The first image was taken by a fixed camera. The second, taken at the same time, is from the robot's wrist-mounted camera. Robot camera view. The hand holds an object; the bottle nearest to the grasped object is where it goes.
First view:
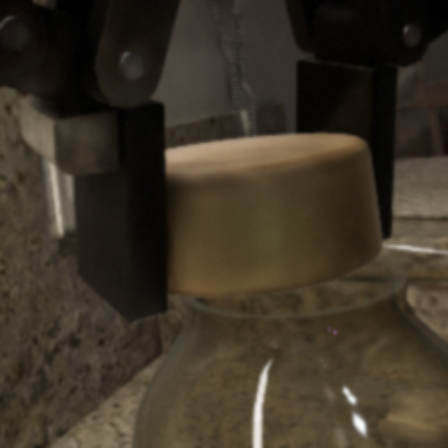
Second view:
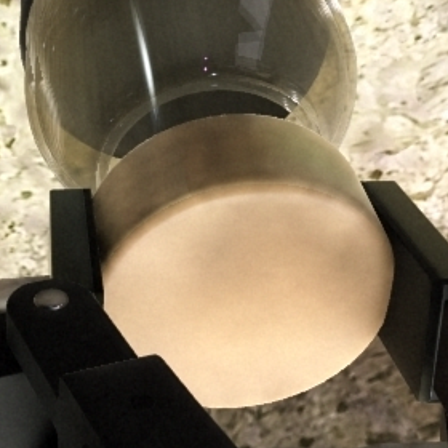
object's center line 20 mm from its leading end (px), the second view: (242, 303)
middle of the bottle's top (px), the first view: (288, 278)
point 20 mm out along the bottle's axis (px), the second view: (229, 253)
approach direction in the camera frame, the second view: [-0.04, -0.57, 0.82]
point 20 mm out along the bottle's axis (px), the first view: (272, 172)

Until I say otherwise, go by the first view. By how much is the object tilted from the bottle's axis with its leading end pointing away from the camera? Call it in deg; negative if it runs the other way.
+1.5

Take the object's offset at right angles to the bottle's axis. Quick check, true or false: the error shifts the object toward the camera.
False

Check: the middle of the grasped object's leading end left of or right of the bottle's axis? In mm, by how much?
left, 6.8 mm

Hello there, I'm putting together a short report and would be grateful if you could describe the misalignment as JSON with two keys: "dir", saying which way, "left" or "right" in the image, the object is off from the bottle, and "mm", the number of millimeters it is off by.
{"dir": "left", "mm": 6.8}
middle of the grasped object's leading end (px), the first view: (248, 256)
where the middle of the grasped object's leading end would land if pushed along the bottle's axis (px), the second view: (219, 215)
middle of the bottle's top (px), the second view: (211, 178)
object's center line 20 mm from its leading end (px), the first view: (234, 156)
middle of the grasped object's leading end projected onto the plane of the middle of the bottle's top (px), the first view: (250, 273)
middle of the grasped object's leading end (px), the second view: (222, 226)

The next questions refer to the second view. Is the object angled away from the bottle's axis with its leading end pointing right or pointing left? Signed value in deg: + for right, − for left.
-0.9

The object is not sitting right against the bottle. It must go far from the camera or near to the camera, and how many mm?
Near to the camera, by 8.6 mm.

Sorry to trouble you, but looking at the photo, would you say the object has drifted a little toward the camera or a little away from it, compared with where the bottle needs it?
away
